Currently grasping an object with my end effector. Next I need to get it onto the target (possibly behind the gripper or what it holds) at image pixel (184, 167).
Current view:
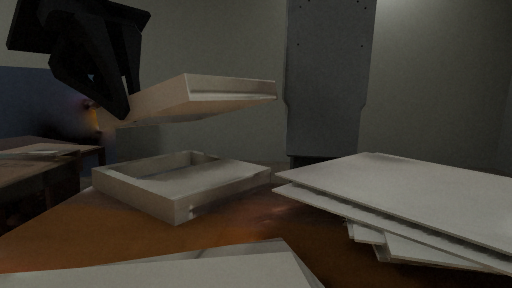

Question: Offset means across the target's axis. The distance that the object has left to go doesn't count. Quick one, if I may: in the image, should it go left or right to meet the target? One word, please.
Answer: left
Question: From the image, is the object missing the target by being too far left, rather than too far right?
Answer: No
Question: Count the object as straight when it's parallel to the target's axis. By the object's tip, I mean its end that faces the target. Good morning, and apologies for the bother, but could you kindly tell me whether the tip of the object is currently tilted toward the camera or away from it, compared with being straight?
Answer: Toward
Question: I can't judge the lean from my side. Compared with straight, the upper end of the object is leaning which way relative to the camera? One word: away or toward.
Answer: away
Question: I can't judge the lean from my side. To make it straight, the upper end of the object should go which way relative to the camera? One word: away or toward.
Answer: toward
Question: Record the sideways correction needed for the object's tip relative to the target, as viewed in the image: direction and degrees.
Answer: Left, 10.4°
